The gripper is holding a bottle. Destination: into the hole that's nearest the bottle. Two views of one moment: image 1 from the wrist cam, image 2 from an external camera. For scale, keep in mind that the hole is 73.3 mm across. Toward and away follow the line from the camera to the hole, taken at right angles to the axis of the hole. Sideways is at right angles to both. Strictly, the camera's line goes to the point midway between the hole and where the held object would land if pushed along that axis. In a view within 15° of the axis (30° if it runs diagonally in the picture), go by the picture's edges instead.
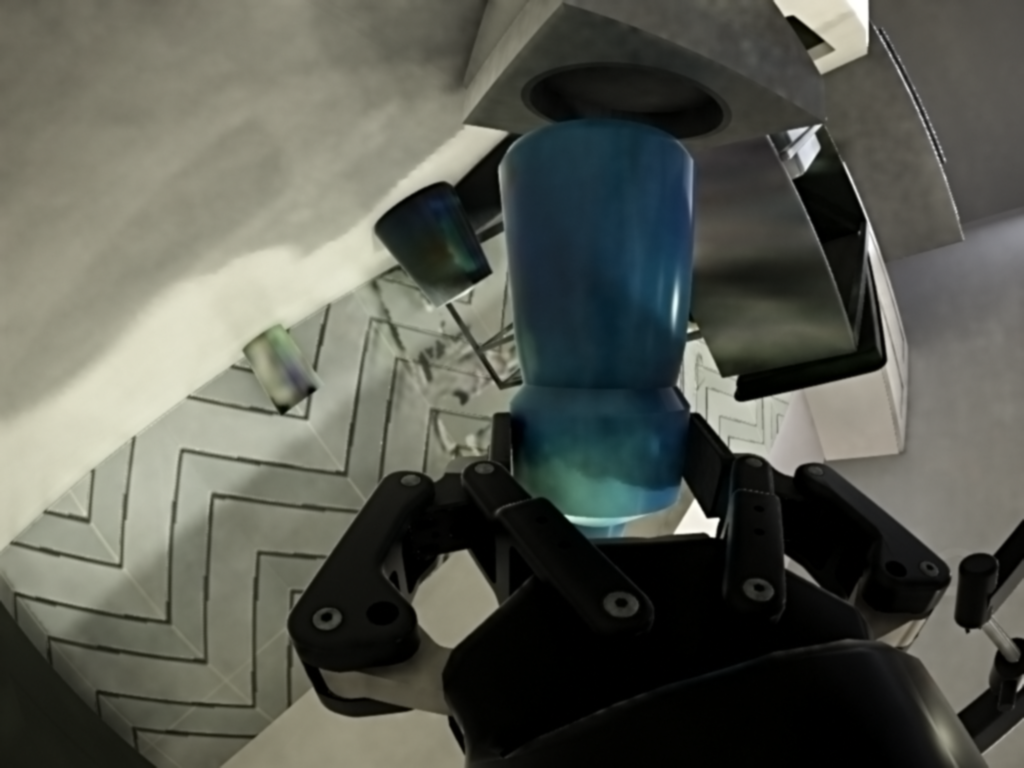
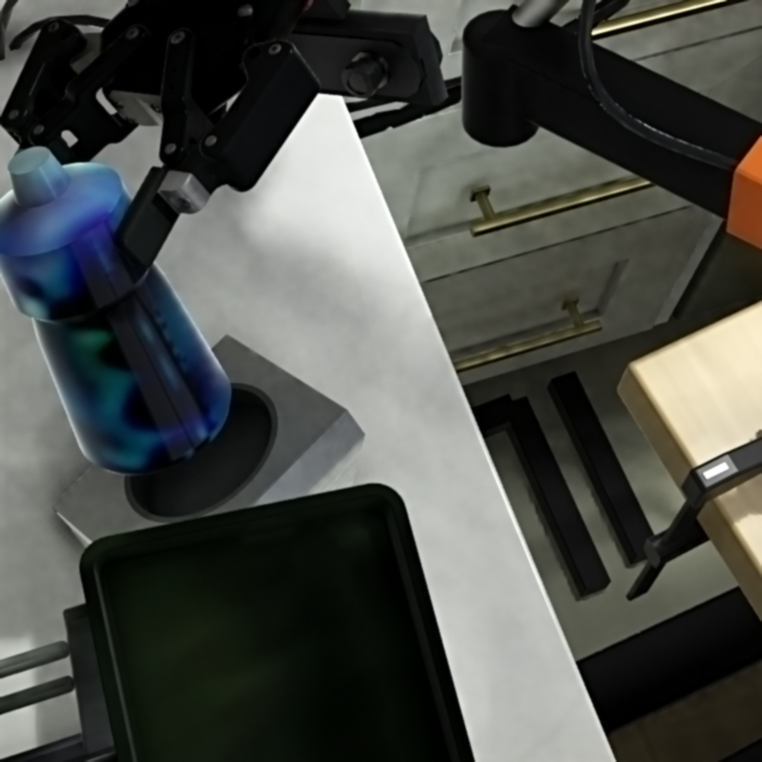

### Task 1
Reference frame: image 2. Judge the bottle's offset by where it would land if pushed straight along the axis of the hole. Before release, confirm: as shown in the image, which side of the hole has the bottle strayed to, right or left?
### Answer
Left
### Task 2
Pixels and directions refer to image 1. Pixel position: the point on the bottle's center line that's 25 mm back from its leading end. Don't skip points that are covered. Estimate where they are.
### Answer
[599, 222]
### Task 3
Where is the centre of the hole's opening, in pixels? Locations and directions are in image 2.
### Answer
[200, 451]
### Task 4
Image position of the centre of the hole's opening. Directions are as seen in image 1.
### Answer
[626, 109]
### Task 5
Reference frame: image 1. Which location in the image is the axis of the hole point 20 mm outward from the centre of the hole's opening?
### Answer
[622, 157]
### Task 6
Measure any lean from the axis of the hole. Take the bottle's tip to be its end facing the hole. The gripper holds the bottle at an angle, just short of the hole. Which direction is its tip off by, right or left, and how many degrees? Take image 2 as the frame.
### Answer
Left, 10.4 degrees
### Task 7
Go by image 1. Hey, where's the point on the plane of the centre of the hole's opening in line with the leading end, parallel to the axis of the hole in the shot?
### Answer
[601, 106]
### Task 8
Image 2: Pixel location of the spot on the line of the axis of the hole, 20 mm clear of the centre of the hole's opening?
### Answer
[177, 424]
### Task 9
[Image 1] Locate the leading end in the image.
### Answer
[597, 159]
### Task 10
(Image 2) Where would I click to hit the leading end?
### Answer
[158, 421]
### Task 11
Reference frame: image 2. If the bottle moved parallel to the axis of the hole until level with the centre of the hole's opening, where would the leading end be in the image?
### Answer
[183, 451]
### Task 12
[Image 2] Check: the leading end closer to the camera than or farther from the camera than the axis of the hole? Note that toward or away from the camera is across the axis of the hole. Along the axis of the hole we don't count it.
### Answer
Farther
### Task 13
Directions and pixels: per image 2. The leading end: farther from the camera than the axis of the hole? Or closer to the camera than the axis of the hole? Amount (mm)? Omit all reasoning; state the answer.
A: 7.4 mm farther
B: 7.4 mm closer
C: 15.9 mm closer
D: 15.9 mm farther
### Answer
A
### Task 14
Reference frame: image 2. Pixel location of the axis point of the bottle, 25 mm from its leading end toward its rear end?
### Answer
[138, 381]
